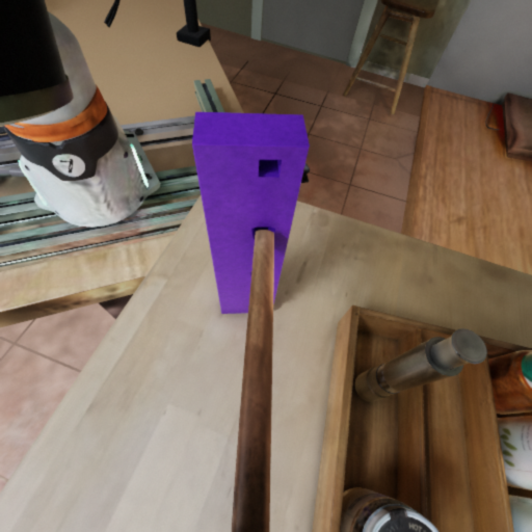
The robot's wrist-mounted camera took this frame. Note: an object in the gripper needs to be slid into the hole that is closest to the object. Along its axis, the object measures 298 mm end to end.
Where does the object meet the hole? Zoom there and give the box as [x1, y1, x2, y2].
[200, 200, 310, 310]
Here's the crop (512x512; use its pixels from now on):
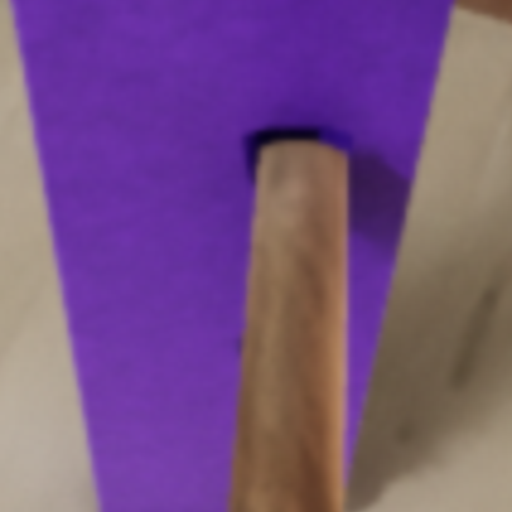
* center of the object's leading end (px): (301, 165)
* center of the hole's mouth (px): (296, 159)
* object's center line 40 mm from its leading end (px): (289, 404)
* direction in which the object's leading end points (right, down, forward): [0.04, -0.86, 0.51]
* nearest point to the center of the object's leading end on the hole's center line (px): (297, 175)
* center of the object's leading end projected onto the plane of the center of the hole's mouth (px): (300, 149)
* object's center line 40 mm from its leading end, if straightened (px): (317, 404)
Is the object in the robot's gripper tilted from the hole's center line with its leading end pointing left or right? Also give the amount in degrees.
right, 5°
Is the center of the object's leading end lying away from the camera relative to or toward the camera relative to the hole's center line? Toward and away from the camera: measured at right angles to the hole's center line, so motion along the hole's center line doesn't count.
toward
